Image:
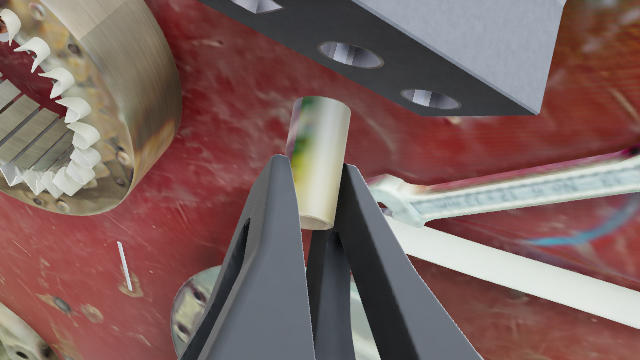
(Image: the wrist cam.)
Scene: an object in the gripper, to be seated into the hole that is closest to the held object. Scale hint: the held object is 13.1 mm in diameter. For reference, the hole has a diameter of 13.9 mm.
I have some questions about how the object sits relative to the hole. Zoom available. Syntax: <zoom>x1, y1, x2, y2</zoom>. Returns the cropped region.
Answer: <zoom>190, 0, 480, 290</zoom>
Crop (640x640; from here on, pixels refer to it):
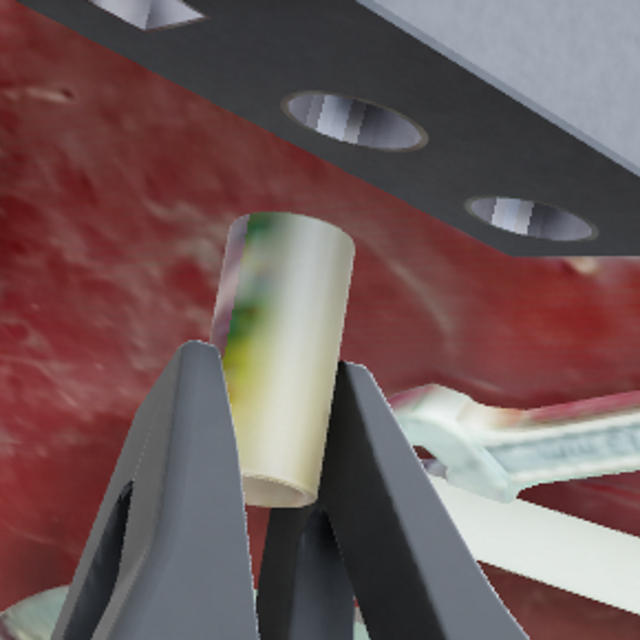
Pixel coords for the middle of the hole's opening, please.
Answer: (354, 122)
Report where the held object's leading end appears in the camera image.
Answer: (292, 238)
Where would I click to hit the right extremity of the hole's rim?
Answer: (420, 140)
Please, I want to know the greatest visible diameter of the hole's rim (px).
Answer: 136
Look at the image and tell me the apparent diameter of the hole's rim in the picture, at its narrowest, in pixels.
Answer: 42
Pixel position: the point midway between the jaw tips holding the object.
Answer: (252, 383)
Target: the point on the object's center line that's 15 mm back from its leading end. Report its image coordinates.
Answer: (269, 374)
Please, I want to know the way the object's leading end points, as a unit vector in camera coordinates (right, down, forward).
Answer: [0.15, -0.94, 0.29]
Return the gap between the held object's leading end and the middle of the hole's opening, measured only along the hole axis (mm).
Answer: 12.8
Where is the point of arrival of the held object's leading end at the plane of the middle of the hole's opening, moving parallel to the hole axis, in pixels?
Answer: (323, 122)
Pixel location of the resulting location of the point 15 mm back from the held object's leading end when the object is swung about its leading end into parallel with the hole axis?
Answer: (255, 377)
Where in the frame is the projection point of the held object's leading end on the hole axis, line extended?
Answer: (323, 240)
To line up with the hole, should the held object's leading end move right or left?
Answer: right
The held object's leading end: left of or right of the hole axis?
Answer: left
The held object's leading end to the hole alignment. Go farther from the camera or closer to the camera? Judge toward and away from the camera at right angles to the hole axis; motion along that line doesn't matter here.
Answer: closer
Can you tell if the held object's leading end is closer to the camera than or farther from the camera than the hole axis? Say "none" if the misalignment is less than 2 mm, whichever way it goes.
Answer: farther
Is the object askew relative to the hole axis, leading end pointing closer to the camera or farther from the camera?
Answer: farther
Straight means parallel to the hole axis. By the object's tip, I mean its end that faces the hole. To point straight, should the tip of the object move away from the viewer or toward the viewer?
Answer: toward
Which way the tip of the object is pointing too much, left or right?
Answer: It points too much to the left.
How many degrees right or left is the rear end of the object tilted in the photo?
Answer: 5.1° right.
